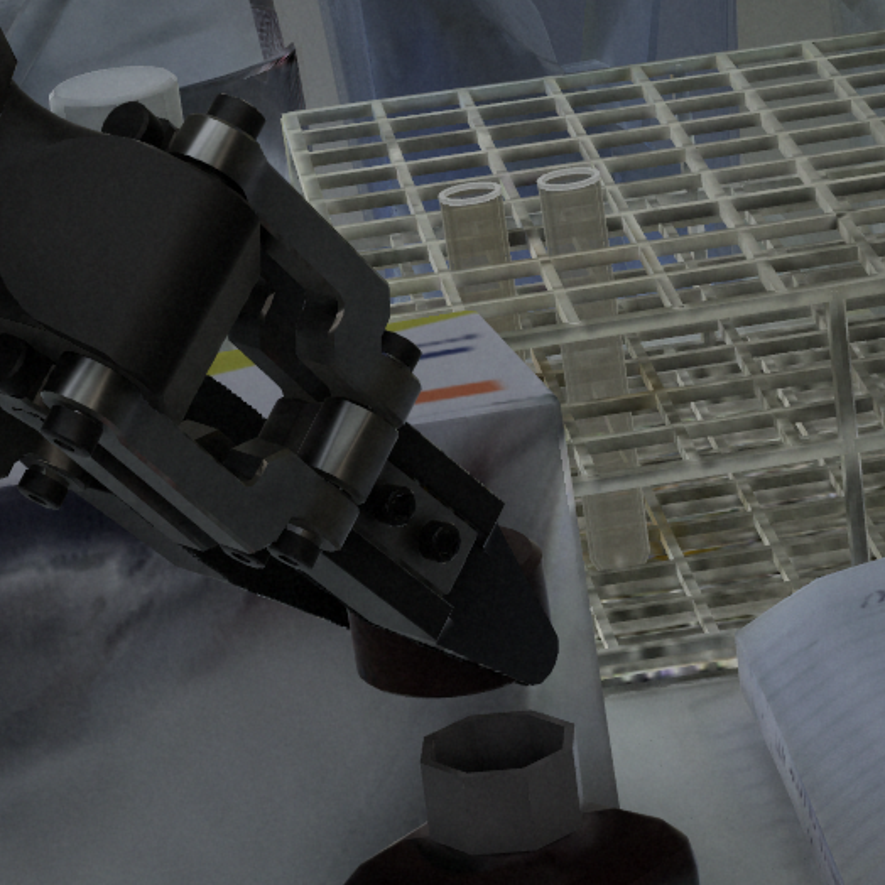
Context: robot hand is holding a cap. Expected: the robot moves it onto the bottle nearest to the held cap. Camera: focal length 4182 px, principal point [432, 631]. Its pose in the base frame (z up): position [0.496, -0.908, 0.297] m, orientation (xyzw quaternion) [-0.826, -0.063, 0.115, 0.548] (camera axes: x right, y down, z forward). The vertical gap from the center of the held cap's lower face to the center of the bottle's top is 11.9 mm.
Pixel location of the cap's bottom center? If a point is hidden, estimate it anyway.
[456, 659]
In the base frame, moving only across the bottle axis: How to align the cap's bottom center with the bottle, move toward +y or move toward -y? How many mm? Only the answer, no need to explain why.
1.5 mm -y
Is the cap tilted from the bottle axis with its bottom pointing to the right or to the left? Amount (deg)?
0°
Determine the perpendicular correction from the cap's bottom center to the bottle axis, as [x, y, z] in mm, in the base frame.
[4.9, -1.5, 0.0]
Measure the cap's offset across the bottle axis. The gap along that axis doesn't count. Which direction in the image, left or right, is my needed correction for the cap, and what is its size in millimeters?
Right, 4.3 mm
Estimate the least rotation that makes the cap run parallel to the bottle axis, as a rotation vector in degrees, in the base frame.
[0, 0, 0]
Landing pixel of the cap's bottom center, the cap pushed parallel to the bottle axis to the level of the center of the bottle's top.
[466, 739]
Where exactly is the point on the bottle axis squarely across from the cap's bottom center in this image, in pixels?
[488, 663]
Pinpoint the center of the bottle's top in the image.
[498, 743]
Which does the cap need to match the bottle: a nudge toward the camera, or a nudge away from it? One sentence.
It needs a nudge toward the camera.
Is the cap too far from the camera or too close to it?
Too far from the camera, by 2.8 mm.
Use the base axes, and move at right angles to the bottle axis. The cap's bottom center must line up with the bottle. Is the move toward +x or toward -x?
+x
